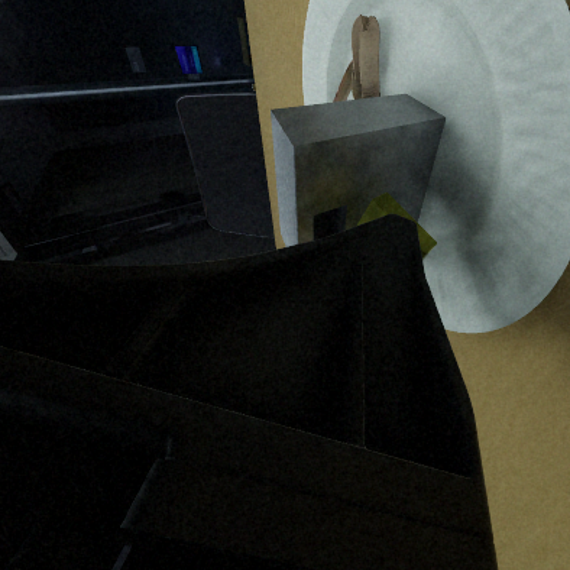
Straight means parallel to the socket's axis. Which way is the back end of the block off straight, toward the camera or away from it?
Away from the camera, by 18.3°.
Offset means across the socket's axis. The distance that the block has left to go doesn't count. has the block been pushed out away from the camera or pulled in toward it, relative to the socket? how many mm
pulled in toward the camera, 2.0 mm
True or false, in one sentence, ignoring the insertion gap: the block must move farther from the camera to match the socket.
True, it must move farther from the camera.
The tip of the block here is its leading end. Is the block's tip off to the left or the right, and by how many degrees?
The left, 6.4°
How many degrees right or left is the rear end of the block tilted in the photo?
6.4° right.
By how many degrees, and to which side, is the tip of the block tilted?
6.4° to the left
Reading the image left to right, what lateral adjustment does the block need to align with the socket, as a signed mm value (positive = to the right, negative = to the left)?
-20.7 mm
